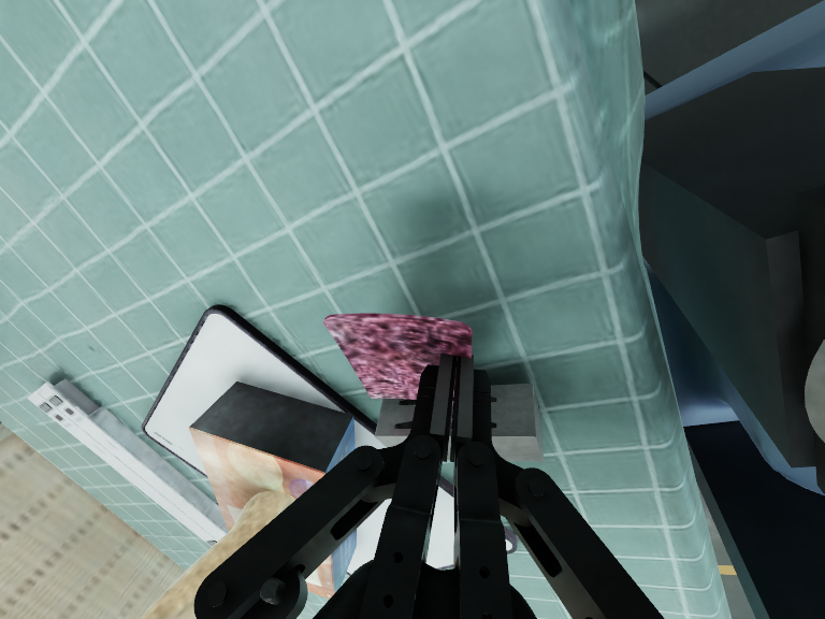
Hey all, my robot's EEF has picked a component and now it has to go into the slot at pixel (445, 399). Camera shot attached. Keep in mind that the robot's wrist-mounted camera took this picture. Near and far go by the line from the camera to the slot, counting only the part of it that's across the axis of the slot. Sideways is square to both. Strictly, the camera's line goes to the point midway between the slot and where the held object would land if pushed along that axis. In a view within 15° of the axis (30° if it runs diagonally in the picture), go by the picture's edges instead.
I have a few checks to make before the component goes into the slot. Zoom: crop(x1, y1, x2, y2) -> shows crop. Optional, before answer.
crop(220, 210, 500, 490)
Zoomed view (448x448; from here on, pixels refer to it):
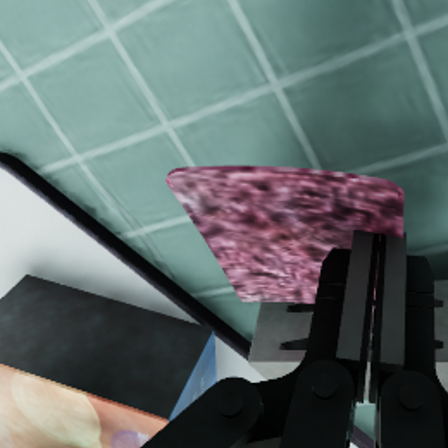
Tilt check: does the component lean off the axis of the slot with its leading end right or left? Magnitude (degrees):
8° left
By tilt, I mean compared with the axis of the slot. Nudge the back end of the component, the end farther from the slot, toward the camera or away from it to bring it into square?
Away from it
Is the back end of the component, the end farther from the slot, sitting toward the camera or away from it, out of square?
Toward the camera
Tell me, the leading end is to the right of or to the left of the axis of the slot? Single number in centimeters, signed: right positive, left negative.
-1.2
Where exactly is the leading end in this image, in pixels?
(319, 305)
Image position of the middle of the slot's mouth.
(361, 302)
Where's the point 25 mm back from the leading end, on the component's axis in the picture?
(311, 277)
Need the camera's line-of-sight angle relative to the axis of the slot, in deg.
33
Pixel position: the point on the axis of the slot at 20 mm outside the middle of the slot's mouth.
(343, 273)
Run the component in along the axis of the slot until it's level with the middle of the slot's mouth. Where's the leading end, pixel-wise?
(326, 314)
